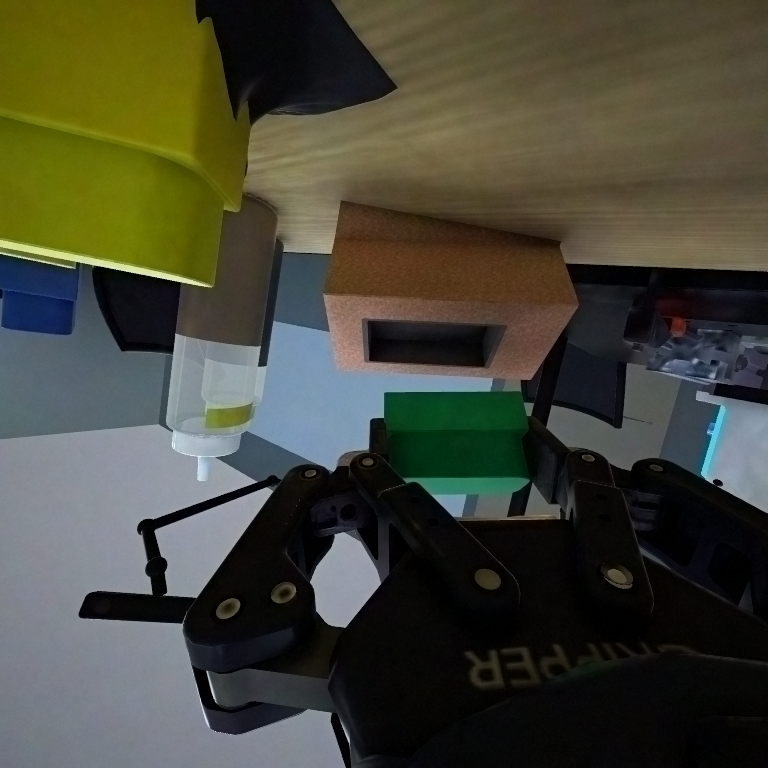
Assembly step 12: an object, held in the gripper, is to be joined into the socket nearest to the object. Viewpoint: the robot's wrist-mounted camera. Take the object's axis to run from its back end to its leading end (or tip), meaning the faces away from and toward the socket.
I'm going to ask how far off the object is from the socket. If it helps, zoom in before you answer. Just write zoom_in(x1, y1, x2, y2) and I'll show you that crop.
zoom_in(360, 210, 670, 520)
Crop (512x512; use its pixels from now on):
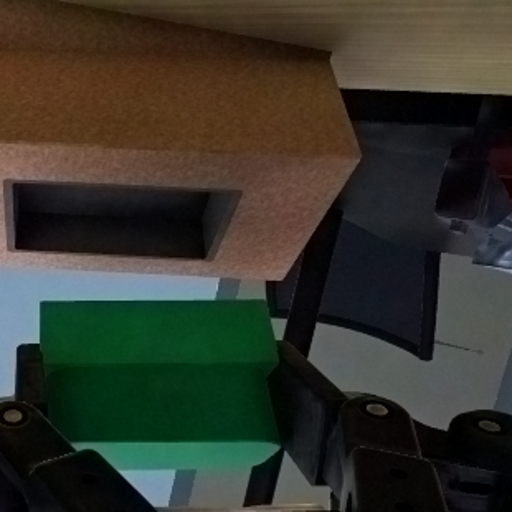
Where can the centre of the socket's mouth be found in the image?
[115, 223]
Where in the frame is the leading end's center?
[145, 326]
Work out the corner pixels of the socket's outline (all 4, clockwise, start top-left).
[12, 182], [233, 192], [205, 259], [15, 249]
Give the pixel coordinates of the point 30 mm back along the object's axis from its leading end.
[155, 424]
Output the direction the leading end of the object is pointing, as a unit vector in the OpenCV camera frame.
[-0.01, -0.86, 0.51]
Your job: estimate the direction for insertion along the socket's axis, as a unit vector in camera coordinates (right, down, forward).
[0.06, -0.84, 0.54]
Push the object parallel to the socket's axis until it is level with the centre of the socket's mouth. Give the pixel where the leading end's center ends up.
[140, 241]
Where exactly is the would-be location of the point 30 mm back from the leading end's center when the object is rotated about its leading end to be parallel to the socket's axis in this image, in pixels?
[149, 422]
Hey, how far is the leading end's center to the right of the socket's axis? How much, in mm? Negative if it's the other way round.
7.8
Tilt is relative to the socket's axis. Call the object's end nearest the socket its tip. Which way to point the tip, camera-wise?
Away from the camera.
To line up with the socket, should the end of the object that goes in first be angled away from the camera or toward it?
away
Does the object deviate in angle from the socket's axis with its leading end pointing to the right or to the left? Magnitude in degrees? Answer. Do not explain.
Left, 3°
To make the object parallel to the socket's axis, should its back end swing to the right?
No
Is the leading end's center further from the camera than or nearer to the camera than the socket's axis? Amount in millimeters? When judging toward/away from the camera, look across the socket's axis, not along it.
Further, 9.8 mm
